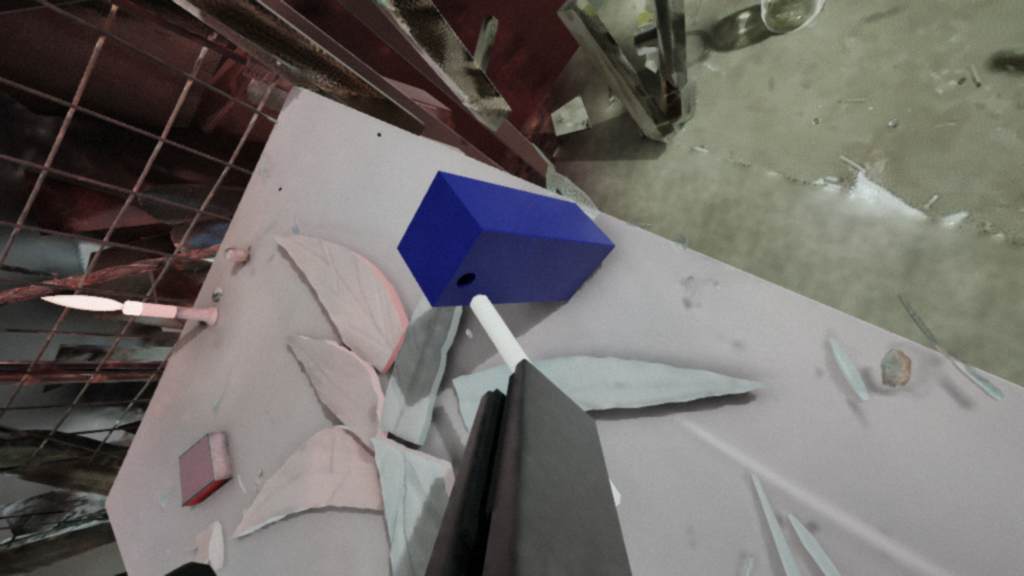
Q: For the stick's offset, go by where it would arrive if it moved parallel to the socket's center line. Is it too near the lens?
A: No

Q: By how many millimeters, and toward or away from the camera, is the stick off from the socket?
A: 2.2 mm away from the camera.

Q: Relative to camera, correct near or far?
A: Near
